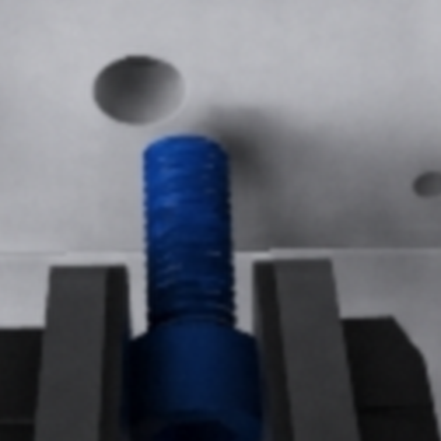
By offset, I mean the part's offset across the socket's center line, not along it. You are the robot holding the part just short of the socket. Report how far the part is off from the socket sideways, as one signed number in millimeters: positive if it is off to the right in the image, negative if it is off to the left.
+4 mm
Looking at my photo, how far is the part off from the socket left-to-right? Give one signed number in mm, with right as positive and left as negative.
+4 mm
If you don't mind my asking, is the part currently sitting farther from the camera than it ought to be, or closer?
farther
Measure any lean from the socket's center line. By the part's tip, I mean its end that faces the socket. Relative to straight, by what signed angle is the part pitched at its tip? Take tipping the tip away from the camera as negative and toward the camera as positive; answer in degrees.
+16°
